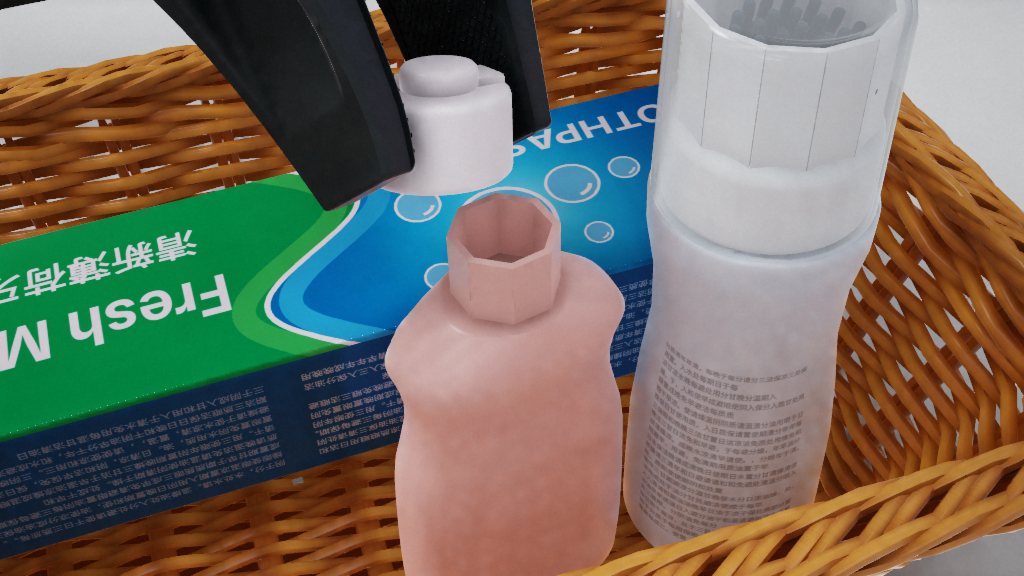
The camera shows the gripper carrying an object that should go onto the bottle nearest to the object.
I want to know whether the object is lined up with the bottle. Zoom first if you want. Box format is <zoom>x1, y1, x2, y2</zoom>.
<zoom>200, 40, 610, 450</zoom>
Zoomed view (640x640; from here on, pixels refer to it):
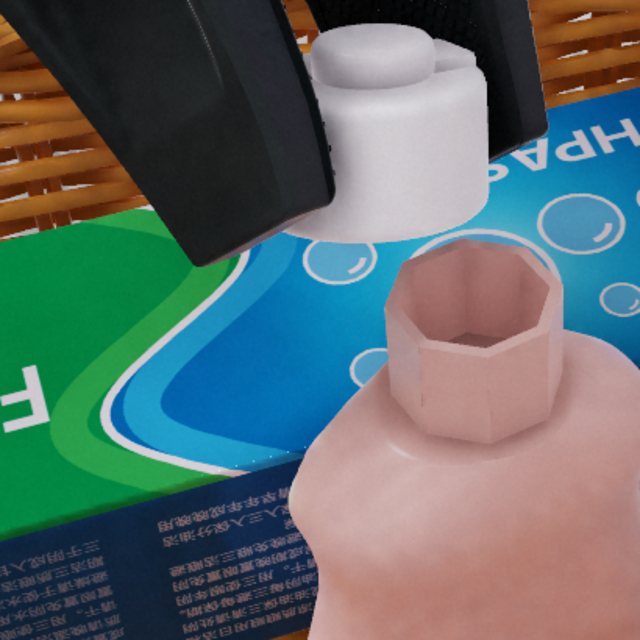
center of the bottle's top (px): (473, 295)
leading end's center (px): (371, 206)
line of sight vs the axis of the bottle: 48 degrees
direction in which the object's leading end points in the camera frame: [0.02, 0.91, 0.41]
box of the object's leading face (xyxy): [253, 169, 489, 247]
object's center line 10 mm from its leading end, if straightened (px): (366, 131)
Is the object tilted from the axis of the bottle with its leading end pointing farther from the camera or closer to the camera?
closer
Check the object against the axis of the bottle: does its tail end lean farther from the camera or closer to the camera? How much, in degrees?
20 degrees farther
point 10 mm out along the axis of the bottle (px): (470, 227)
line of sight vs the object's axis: 71 degrees
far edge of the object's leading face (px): (371, 169)
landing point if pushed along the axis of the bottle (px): (378, 297)
